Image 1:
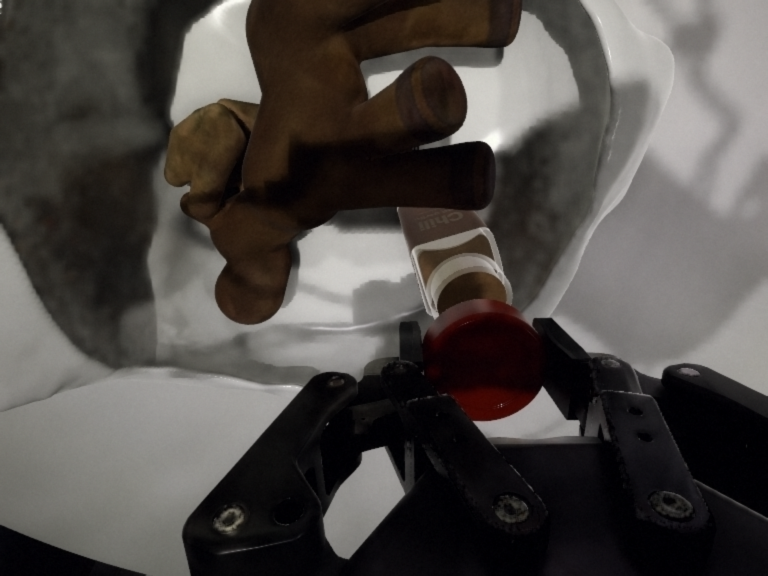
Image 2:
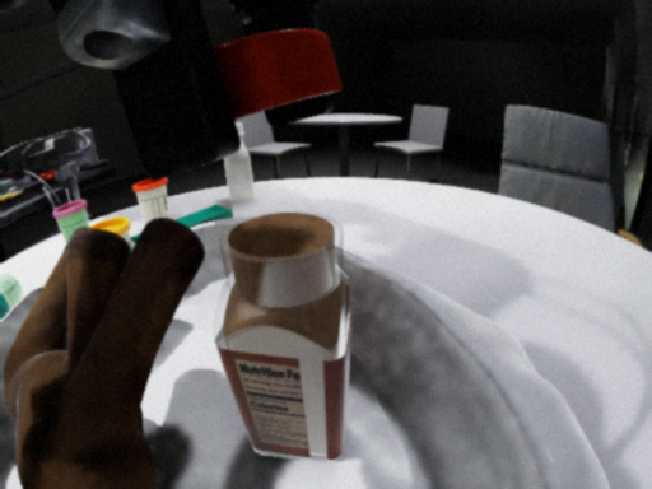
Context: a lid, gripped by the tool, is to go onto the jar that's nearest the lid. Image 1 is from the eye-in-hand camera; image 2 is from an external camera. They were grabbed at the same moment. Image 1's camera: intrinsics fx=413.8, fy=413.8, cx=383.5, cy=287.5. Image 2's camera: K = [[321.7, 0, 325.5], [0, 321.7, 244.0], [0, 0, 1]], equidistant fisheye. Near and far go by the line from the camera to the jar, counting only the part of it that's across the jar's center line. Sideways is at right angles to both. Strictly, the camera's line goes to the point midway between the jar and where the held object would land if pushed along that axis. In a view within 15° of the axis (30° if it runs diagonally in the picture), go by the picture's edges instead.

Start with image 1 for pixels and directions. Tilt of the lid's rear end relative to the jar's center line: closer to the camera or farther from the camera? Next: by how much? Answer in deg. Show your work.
Leading end at (478, 351)
10 mm back along its center line: (483, 364)
If it were straight, that would be at (485, 368)
The difference has a component of 4.3 px closer to the camera
At about 2.06 px/mm, that's 4.3 / 2.06 = 2.1 mm
Its rear end leans asin(2.1 / 10) = 12° that way, so its leading end points farther from the camera
Answer: Closer, 12 degrees

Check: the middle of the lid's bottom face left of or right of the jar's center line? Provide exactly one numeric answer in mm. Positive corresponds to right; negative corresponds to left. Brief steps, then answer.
Leading end at (478, 351), jar at (472, 303)
Gap along the axis ≈ 35.8 mm
Pushed straight on, it lands at (457, 303)
Its miss has a component of 13.7 px left
Scale that way ≈ 2.18 px/mm
Offset = 13.7 / 2.18 = 6.3 mm
Answer: -6.3

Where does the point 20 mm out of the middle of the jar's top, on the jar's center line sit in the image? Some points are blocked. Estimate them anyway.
(484, 327)

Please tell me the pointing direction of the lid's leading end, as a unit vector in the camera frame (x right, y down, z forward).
[0.02, -0.31, 0.95]

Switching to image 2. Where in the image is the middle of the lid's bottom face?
(258, 112)

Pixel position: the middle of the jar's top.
(280, 230)

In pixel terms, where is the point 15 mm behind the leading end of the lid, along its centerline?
(242, 57)

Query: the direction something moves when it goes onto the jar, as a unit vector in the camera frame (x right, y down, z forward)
[0.03, 0.90, 0.44]

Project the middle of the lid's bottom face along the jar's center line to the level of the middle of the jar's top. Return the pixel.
(269, 240)

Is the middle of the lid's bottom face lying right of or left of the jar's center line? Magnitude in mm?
Left, 3.6 mm

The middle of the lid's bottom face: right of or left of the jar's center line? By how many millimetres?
Left, 3.6 mm

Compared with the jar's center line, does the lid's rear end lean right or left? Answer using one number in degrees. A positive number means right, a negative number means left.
-12

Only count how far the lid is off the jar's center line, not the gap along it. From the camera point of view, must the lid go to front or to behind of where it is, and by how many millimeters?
To behind, 5.9 mm

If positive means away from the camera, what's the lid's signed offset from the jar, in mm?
-5.9 mm
